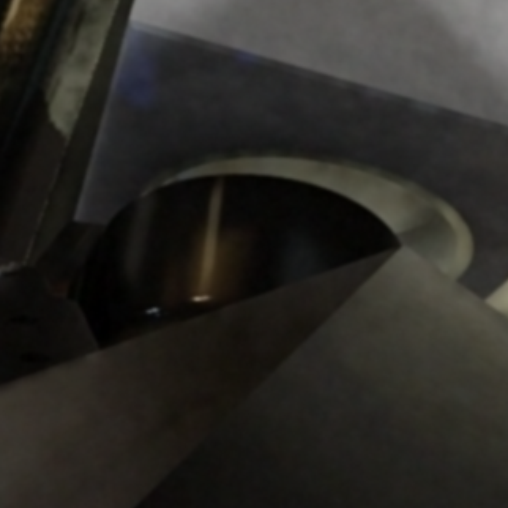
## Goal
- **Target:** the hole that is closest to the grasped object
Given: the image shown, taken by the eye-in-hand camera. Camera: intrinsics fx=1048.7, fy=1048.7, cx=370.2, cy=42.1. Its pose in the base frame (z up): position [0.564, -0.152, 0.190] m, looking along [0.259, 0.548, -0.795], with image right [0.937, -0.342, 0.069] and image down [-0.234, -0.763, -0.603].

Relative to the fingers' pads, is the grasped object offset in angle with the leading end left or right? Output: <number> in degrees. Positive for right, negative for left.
-1

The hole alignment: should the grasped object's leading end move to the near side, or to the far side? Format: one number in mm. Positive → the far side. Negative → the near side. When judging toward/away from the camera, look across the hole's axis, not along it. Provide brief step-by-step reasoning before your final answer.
Leading end at (254, 266), hole at (303, 238)
Gap along the axis ≈ 9.2 mm
Pushed straight in, it lands at (264, 211)
Its miss has a component of 20.2 px to the near side
Scale that way ≈ 2.91 px/mm
Offset = 20.2 / 2.91 = 6.9 mm
Answer: 6.9

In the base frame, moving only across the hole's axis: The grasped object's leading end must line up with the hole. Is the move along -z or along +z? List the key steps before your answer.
Move right ≈ 6.7 mm, along [0.90, -0.43, -0.07]
Move to the far side ≈ 7.0 mm, along [-0.06, 0.03, -1.00]
z: 6.7 × -0.07 + 7.0 × -1.0 = -7.5 mm
Answer: -z

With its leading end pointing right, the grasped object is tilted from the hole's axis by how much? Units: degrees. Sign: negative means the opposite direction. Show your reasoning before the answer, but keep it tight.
Leading end at (254, 266)
10 mm back along its center line: (248, 325)
If it were straight, that would be at (243, 329)
The difference has a component of 4.4 px right
At about 6.97 px/mm, that's 4.4 / 6.97 = 0.6 mm
Its back end leans asin(0.6 / 10) = 3° that way, so its leading end points left
Answer: -3

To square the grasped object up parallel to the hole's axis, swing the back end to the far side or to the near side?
Far side

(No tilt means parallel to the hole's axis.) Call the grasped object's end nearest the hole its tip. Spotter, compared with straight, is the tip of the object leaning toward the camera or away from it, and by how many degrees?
Away from the camera, 8°

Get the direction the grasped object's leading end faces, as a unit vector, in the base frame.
[0.36, 0.92, -0.14]

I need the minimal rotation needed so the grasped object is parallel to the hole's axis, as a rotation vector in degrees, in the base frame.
[7, -4, -4]

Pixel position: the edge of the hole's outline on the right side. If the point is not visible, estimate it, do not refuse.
(455, 261)

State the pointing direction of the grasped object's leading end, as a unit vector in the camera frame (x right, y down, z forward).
[0.01, -0.70, 0.71]
